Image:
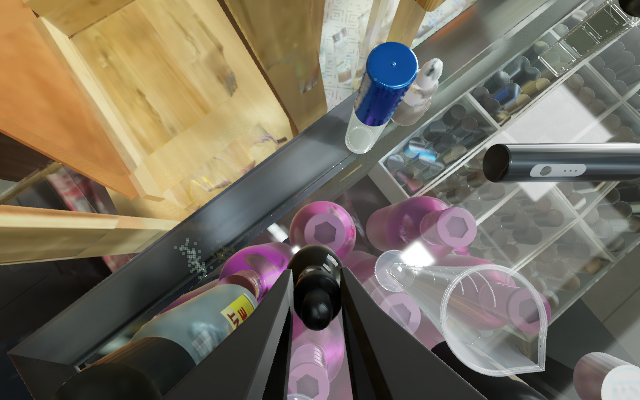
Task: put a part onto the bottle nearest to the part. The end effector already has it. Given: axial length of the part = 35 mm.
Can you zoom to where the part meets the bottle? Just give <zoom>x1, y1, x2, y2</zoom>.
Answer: <zoom>280, 240, 380, 340</zoom>
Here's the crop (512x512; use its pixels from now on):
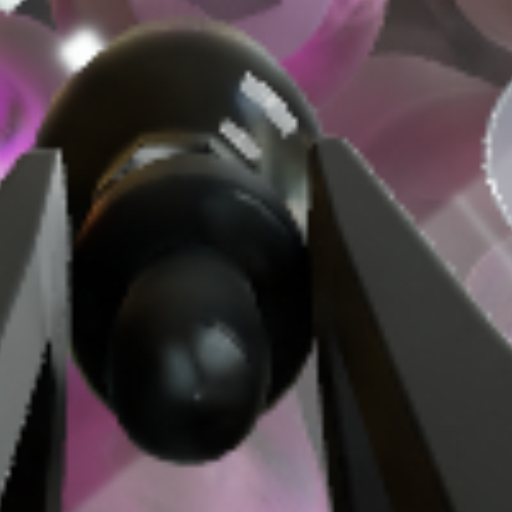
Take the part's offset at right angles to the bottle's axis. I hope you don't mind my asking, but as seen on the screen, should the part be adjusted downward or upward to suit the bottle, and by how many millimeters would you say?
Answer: Upward, 3.2 mm
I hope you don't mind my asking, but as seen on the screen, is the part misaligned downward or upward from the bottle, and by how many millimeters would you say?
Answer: Downward, 3.2 mm
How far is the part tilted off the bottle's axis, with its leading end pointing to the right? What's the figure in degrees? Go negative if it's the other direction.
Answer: 0
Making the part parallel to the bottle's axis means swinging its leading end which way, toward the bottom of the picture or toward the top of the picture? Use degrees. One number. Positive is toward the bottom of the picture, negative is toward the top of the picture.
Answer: 0
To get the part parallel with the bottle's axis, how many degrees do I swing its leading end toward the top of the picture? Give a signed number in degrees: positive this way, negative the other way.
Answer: 0
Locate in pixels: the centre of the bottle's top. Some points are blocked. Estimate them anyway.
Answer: (176, 231)
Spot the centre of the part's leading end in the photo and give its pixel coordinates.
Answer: (191, 271)
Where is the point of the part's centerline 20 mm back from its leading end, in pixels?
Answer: (189, 334)
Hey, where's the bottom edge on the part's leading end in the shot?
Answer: (191, 394)
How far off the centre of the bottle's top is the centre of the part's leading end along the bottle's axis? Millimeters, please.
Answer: Unclear from nearly end-on: probably 0 to 10 mm. A look from the side would help.
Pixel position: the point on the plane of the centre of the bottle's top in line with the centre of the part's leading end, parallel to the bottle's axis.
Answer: (191, 266)
